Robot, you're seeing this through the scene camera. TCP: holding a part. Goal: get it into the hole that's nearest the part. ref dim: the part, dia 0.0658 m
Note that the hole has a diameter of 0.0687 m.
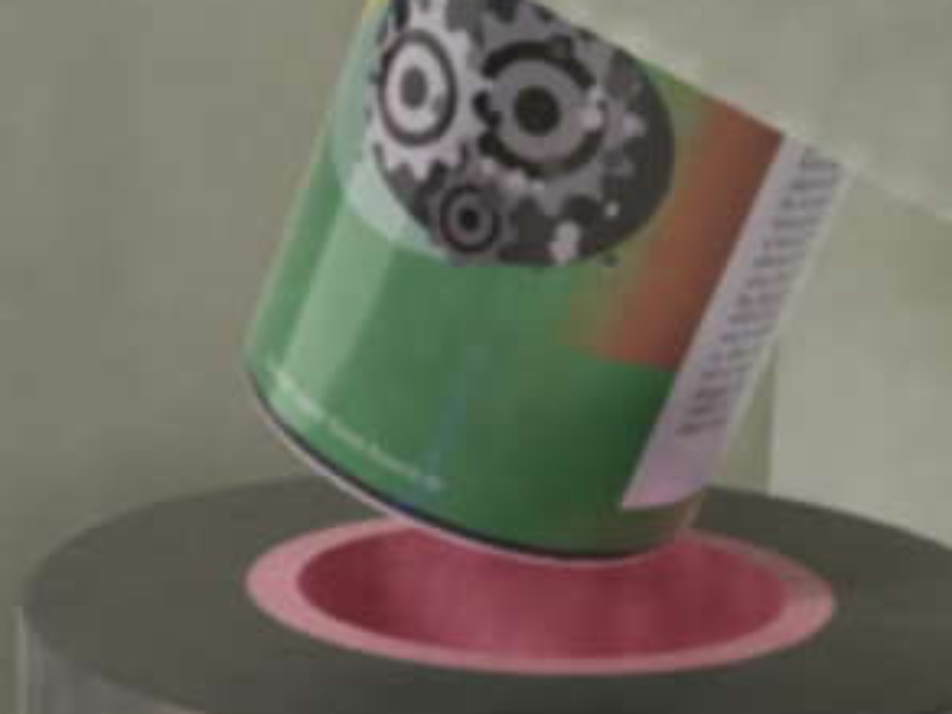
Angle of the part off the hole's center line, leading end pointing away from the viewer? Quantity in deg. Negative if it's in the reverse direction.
14
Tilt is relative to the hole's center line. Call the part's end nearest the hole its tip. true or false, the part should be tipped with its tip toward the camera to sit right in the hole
true
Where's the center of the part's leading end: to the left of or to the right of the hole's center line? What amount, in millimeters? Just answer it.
11 mm left
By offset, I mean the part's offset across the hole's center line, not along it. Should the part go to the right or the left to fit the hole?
It should go to the right.
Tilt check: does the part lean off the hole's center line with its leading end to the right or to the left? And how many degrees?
18 deg left
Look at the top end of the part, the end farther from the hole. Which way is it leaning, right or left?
Right
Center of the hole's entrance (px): (545, 584)
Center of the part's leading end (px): (469, 439)
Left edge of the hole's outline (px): (297, 575)
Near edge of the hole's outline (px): (546, 657)
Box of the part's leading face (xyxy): [244, 317, 683, 574]
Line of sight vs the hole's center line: 74 deg
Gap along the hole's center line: 20 mm
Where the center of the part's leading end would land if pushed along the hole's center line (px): (464, 578)
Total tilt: 23 deg
